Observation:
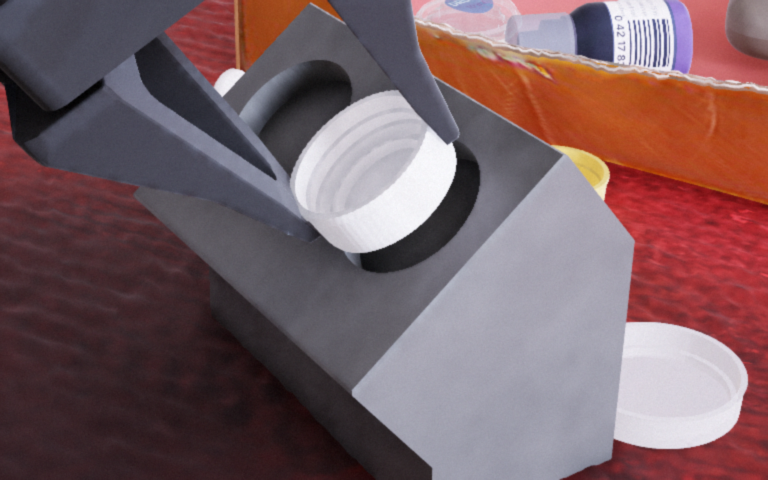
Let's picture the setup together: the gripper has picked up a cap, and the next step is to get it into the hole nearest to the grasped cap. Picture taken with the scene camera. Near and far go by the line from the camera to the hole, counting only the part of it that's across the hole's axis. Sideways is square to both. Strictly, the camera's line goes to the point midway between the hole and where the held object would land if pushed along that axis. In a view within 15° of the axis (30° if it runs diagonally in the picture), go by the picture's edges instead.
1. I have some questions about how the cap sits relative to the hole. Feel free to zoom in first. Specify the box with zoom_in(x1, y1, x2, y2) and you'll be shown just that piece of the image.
zoom_in(230, 0, 540, 310)
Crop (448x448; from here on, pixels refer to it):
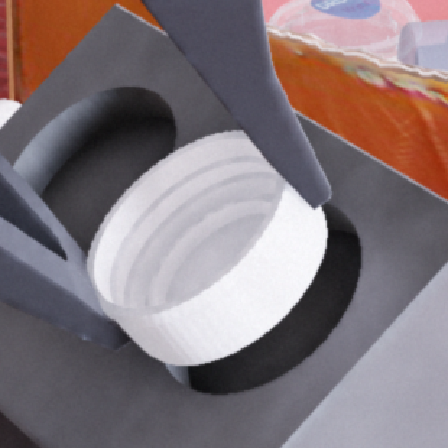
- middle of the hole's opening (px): (258, 294)
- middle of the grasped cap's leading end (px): (235, 280)
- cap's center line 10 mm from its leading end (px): (197, 237)
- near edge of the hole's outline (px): (312, 352)
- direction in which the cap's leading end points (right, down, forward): [0.55, 0.61, 0.58]
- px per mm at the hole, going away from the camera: 4.4
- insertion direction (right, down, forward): [0.52, 0.54, 0.66]
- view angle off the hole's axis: 49°
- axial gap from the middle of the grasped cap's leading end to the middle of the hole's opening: 2.8 mm
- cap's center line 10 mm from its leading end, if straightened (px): (199, 242)
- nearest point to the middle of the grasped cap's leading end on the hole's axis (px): (248, 283)
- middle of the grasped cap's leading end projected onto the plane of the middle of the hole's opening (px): (245, 291)

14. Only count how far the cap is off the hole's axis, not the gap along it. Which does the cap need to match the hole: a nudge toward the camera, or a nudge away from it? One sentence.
It needs a nudge toward the camera.

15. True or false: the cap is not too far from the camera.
False

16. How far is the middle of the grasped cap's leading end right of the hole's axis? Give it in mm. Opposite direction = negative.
-1.1

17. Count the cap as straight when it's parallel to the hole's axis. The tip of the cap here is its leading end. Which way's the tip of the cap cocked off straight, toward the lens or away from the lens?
Toward
